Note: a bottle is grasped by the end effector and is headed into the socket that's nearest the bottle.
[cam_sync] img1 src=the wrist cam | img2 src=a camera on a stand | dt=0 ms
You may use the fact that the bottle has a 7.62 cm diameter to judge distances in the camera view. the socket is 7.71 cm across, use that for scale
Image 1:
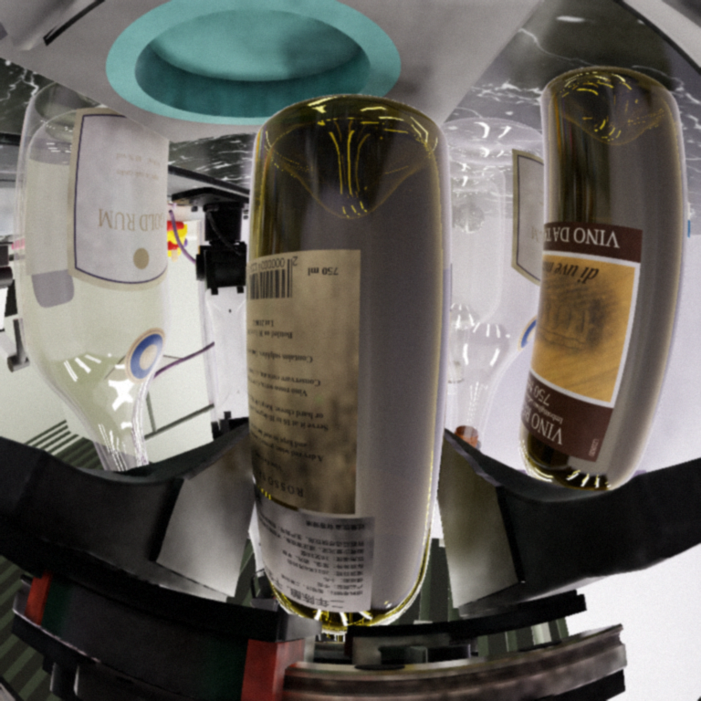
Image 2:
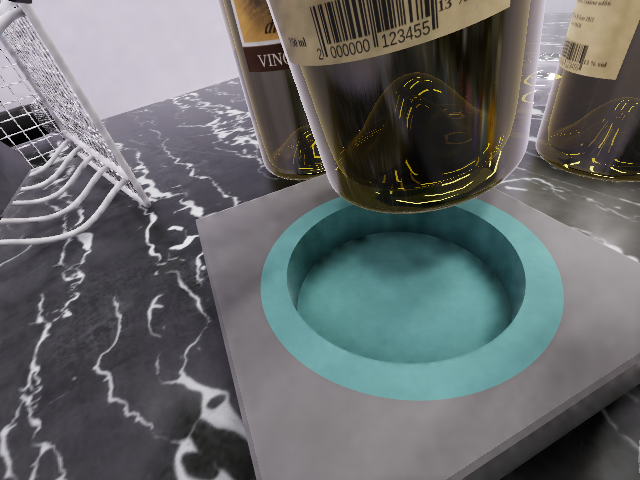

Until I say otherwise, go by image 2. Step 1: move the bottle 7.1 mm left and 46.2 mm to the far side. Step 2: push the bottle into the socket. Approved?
No. That move goes the wrong way. Tilt the bottle's rear end 8.0 degrees right and 5.8 degrees to the far side, pivoting on its leading end. Move the bottle 7.1 mm left and 46.2 mm to the near side. Then push it straight in.
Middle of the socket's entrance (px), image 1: [251, 77]
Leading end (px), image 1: [351, 141]
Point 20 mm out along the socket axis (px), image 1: [247, 129]
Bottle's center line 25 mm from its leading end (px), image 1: [350, 197]
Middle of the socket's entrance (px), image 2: [396, 259]
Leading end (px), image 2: [418, 157]
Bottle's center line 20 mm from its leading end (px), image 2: [412, 112]
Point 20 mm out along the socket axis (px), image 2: [396, 211]
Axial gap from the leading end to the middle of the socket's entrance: 14.5 mm
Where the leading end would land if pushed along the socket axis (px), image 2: [416, 187]
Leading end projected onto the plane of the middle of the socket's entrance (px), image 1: [351, 110]

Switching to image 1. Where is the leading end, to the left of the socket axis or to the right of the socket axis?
Right

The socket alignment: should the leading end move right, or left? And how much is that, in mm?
36.9 mm left
